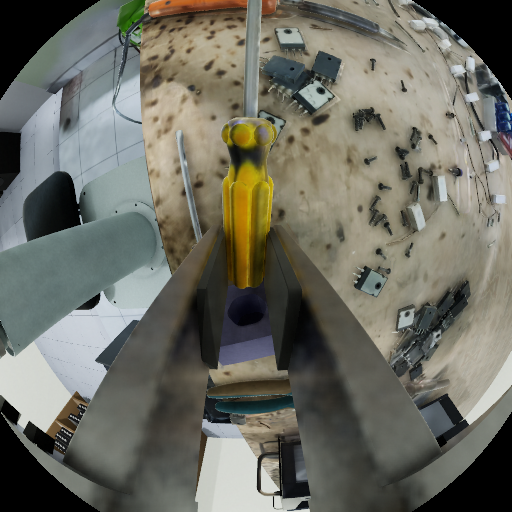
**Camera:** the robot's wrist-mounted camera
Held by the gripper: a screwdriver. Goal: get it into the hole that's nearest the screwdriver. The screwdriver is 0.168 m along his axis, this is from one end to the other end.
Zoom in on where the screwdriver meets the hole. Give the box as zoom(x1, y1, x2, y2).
zoom(110, 140, 340, 370)
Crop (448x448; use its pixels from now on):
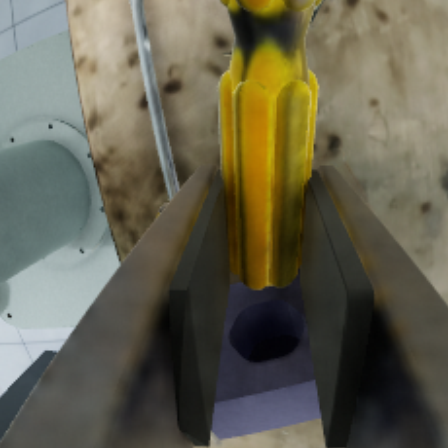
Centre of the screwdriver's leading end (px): (265, 270)
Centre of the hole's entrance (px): (266, 329)
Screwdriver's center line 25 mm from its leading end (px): (266, 184)
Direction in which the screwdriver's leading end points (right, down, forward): [-0.04, 0.79, 0.61]
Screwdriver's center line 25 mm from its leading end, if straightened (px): (239, 186)
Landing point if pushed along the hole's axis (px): (274, 298)

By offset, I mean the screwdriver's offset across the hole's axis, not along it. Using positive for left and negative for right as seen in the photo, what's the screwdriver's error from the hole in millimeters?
-4.4 mm

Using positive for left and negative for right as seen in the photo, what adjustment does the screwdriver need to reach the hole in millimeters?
+4.4 mm

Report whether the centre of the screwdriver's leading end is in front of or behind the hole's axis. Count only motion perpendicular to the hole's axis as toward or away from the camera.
Behind

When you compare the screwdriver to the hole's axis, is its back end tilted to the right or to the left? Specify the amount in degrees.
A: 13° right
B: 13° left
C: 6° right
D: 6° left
A

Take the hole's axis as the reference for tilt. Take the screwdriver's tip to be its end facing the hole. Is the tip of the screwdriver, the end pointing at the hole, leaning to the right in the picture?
No
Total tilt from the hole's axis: 13°
